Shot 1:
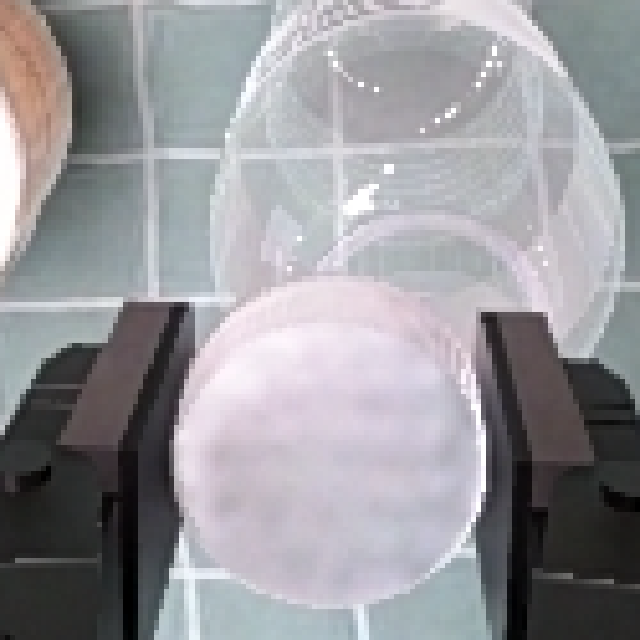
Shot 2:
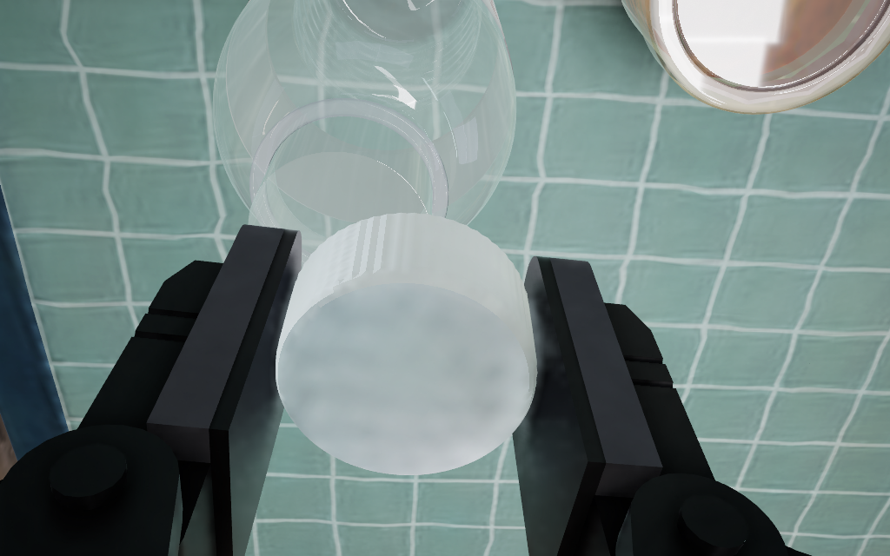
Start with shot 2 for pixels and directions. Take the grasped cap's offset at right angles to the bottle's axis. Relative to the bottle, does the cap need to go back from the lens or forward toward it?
Forward toward the lens, 2.1 mm.

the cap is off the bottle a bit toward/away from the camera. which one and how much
away, 2.1 mm

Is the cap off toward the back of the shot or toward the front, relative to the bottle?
Toward the back

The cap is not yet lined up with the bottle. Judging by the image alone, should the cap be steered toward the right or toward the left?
Toward the left

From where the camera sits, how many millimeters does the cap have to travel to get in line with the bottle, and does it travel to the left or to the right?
10.7 mm, to the left
